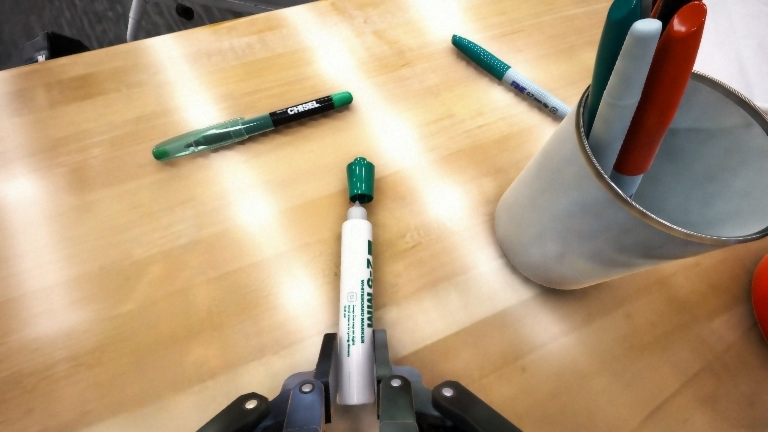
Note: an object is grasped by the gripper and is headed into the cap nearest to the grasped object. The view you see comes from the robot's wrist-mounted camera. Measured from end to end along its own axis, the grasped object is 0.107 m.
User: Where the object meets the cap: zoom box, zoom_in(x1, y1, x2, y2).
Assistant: zoom_in(310, 180, 410, 280)
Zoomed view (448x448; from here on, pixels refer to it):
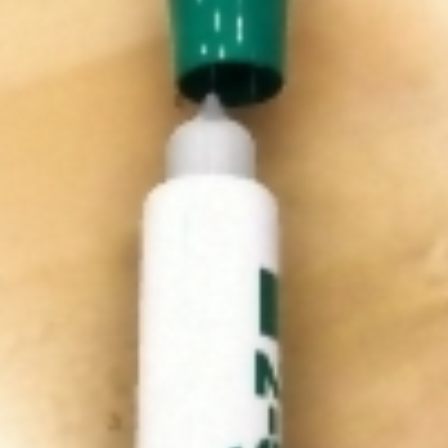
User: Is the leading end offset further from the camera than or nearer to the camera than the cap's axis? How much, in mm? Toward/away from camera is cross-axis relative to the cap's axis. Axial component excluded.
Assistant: Further, 1.5 mm
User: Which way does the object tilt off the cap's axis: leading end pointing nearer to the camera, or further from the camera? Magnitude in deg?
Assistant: Further, 1°
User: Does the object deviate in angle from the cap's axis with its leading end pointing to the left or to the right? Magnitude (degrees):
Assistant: Right, 1°
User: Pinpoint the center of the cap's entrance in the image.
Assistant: (230, 85)
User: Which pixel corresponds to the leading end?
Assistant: (211, 94)
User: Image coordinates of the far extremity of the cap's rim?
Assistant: (230, 106)
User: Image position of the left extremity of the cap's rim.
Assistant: (179, 86)
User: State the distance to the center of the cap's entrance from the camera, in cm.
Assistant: 19.6 cm
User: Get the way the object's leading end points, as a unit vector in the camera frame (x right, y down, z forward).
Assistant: [-0.03, -0.92, 0.40]
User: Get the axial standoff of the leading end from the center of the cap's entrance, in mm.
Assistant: 0.6 mm
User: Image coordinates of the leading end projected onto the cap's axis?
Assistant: (230, 88)
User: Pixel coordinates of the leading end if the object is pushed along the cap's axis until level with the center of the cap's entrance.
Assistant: (211, 90)
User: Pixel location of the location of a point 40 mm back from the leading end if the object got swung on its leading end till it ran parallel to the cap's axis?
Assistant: (217, 383)
